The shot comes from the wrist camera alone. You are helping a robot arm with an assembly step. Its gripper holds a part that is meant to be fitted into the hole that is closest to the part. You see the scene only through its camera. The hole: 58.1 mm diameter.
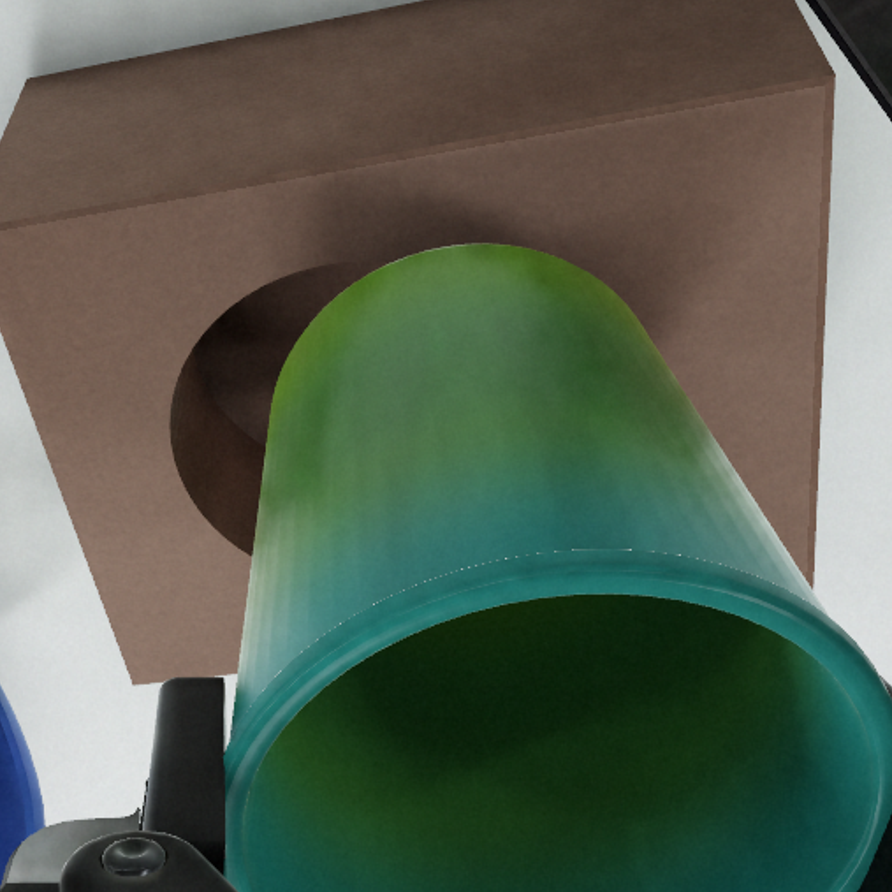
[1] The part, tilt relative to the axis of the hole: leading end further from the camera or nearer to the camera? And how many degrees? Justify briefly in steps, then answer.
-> If it were straight, the part would be seen about 34° from end-on
It's seen about 33° from end-on
Its back end leans 34 - 33 = 1° nearer to the camera, so its leading end points further from the camera
=> 1 degree further
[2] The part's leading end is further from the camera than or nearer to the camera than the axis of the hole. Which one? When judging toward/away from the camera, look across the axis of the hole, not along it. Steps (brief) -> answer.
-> Leading end at [461, 414], hole at [364, 438]
Gap along the axis ≈ 12.5 mm
Pushed straight in, it lands at [457, 364]
Its miss has a component of 70.0 px nearer to the camera
Scale that way ≈ 5.79 px/mm
Offset = 70.0 / 5.79 = 12.1 mm
=> nearer
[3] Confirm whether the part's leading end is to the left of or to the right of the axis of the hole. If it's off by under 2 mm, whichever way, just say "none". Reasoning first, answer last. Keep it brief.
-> Leading end at [461, 414], hole at [364, 438]
Gap along the axis ≈ 12.5 mm
Pushed straight in, it lands at [457, 364]
Its miss has a component of 95.1 px to the right
Scale that way ≈ 6.94 px/mm
Offset = 95.1 / 6.94 = 13.7 mm
=> right
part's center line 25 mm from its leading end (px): [485, 524]
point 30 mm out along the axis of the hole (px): [362, 568]
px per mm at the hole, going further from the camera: 5.6
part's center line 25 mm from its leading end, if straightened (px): [469, 529]
